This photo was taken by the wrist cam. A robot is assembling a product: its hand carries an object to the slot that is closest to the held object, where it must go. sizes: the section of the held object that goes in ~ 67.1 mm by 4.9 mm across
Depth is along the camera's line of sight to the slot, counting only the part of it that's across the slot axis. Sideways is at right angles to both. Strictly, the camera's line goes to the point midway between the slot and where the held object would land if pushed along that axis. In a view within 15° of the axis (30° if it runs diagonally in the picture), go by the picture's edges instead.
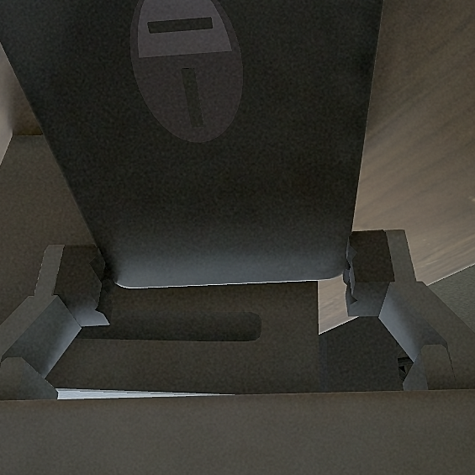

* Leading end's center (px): [229, 280]
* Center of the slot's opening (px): [144, 325]
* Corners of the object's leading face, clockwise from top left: [124, 280], [336, 270], [338, 281], [122, 291]
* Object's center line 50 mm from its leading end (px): [206, 144]
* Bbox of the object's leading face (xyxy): [122, 270, 338, 291]
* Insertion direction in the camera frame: [0.10, 0.52, 0.85]
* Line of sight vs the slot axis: 29.9°
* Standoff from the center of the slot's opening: 12.0 mm
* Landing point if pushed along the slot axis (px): [233, 300]
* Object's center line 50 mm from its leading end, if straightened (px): [201, 160]
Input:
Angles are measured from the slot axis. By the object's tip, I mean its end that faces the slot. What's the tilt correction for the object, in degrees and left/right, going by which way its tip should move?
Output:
2.8° right
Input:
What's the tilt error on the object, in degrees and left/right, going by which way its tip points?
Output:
2.8° left
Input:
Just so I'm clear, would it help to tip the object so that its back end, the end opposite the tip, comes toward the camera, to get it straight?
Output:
Yes
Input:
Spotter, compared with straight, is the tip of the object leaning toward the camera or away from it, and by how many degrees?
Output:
Toward the camera, 4.7°
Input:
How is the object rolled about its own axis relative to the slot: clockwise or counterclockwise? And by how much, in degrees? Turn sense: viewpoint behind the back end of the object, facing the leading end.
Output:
Counterclockwise, 4.0°
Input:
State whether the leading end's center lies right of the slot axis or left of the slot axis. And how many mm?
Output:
Right, 28.2 mm
